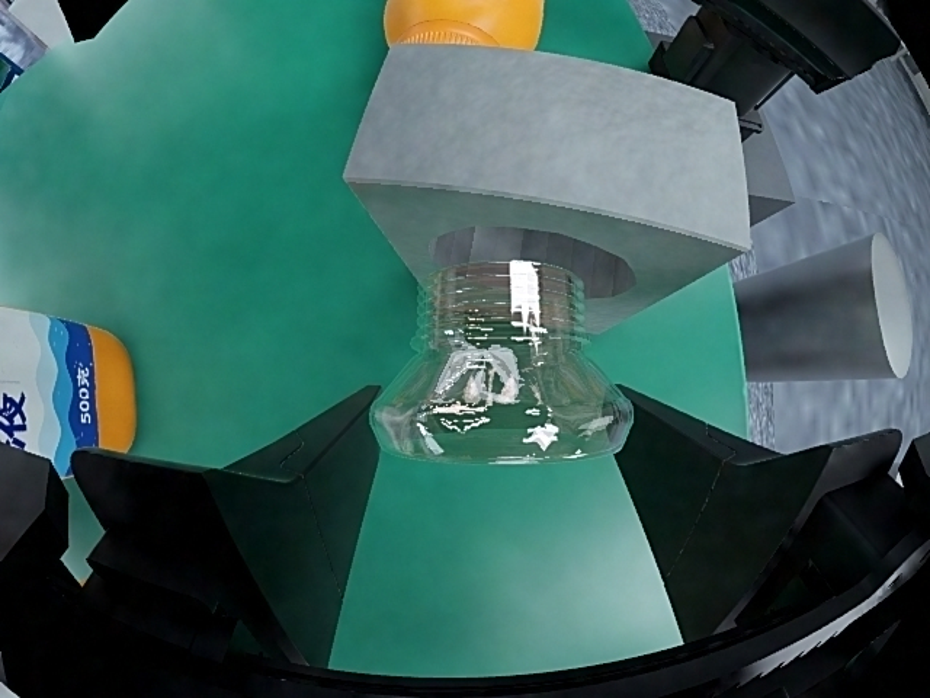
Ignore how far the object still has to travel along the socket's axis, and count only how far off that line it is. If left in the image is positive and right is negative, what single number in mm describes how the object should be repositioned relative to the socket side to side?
-7.3 mm

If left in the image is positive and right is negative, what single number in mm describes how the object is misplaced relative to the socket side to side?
+7.3 mm

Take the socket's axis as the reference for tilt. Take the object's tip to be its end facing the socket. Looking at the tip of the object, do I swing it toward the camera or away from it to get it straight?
Toward

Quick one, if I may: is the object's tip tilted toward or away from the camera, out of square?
Away

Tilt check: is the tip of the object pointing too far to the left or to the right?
left
